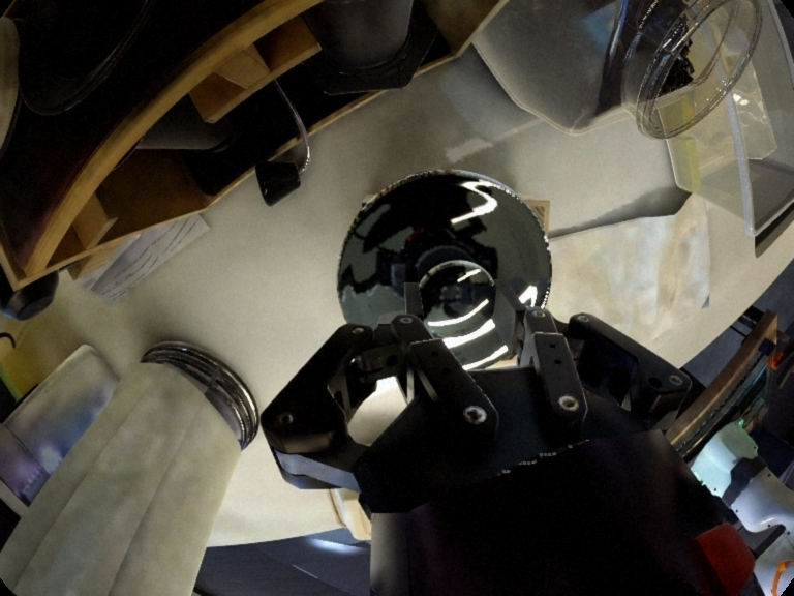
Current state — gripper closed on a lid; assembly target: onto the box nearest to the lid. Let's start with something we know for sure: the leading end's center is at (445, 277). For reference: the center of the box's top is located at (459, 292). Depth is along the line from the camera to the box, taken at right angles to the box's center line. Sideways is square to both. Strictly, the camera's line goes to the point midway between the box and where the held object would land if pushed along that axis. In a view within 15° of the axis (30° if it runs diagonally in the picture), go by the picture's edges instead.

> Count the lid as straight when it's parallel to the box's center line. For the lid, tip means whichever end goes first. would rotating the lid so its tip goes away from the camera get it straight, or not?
no
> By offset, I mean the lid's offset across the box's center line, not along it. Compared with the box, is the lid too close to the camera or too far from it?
Too close
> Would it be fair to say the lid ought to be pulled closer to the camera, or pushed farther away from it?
pushed
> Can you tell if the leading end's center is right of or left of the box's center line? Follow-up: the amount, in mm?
2.6 mm left
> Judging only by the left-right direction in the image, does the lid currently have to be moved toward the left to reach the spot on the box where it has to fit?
No
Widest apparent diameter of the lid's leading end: 206 px
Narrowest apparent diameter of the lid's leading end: 195 px
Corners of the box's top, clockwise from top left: (358, 202), (550, 200), (531, 362), (371, 376)
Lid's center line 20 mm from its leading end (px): (450, 288)
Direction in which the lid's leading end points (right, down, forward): [-0.01, -0.36, 0.93]
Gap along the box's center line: 25.2 mm
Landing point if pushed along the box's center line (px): (438, 265)
